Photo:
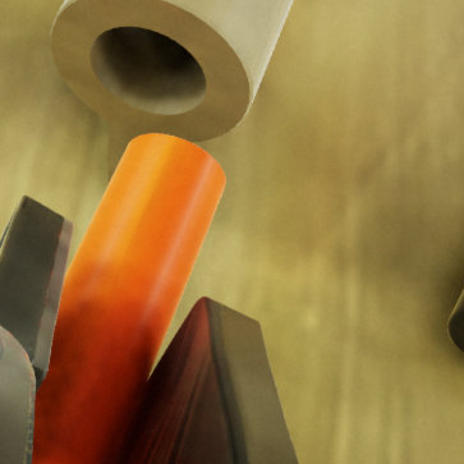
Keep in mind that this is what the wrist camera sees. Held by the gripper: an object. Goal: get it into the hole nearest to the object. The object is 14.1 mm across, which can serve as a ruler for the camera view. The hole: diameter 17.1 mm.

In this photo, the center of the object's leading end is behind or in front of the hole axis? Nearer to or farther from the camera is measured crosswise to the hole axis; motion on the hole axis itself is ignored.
behind
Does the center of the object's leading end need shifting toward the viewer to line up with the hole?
yes
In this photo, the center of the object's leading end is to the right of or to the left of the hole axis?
right
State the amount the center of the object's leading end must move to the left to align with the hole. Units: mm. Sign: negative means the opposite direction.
+8.9
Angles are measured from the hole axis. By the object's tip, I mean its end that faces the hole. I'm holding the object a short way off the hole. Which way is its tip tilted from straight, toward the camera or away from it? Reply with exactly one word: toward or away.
toward
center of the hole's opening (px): (146, 72)
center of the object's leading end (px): (176, 165)
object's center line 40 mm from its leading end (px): (55, 440)
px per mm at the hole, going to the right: 7.2
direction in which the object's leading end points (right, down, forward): [0.42, -0.77, 0.49]
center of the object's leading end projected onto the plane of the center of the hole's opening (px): (201, 107)
